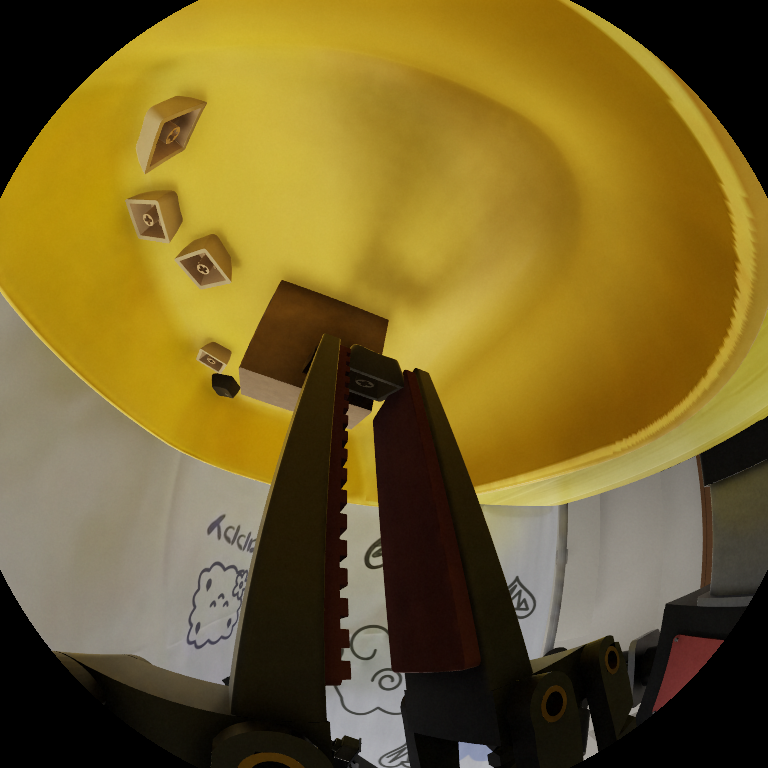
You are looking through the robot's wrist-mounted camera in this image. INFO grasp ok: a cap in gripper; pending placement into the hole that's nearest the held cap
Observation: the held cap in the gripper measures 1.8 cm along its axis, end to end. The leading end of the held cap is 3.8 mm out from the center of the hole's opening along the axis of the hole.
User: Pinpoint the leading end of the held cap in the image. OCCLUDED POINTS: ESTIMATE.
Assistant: (357, 378)
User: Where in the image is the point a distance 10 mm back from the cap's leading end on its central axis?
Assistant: (368, 370)
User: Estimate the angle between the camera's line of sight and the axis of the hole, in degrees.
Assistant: 30
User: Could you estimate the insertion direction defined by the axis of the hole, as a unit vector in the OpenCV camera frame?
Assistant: [-0.40, 0.39, 0.83]
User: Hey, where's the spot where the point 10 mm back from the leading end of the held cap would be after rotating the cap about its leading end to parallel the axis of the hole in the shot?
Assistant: (368, 364)
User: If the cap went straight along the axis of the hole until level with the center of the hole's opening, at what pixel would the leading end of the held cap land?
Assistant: (353, 383)
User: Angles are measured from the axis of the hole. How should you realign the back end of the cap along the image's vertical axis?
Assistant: Tilt it up
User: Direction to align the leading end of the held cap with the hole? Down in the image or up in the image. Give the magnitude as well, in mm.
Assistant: 5 mm up
